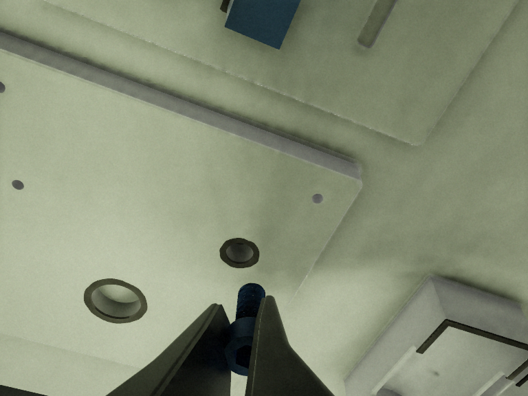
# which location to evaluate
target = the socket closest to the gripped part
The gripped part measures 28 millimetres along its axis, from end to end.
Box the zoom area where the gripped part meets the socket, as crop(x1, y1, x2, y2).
crop(160, 166, 390, 396)
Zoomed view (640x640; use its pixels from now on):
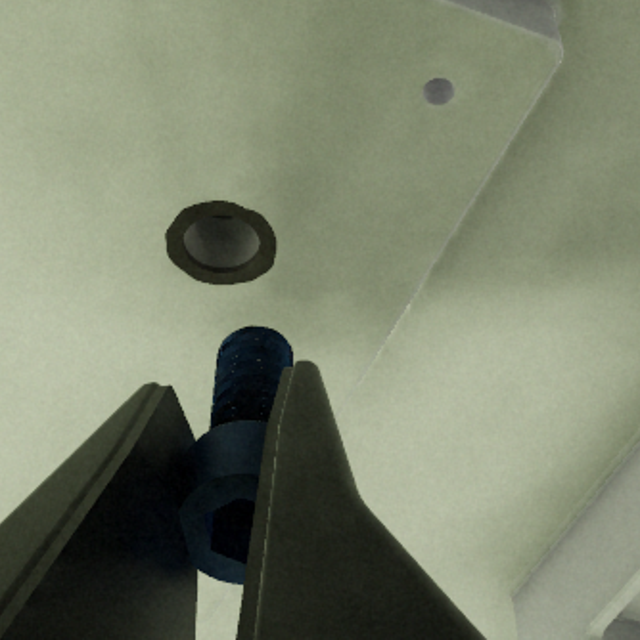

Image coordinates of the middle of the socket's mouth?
(221, 244)

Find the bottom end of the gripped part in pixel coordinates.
(255, 355)

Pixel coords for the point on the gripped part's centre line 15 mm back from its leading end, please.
(250, 440)

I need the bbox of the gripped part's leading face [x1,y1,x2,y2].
[217, 322, 293, 386]

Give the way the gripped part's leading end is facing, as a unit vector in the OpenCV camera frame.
[0.01, -0.38, 0.92]

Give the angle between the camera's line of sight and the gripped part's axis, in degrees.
34

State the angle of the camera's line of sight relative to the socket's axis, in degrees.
41

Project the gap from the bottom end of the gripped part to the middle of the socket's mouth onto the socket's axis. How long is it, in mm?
12.2 mm

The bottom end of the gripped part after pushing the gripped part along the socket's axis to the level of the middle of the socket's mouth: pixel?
(258, 279)

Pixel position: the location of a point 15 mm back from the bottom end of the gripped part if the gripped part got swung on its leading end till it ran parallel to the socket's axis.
(249, 464)

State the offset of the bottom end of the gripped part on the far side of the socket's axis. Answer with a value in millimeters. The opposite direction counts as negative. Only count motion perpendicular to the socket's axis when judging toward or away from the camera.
5.0

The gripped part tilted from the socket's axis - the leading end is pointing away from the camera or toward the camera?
away

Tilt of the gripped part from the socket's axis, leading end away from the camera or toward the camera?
away
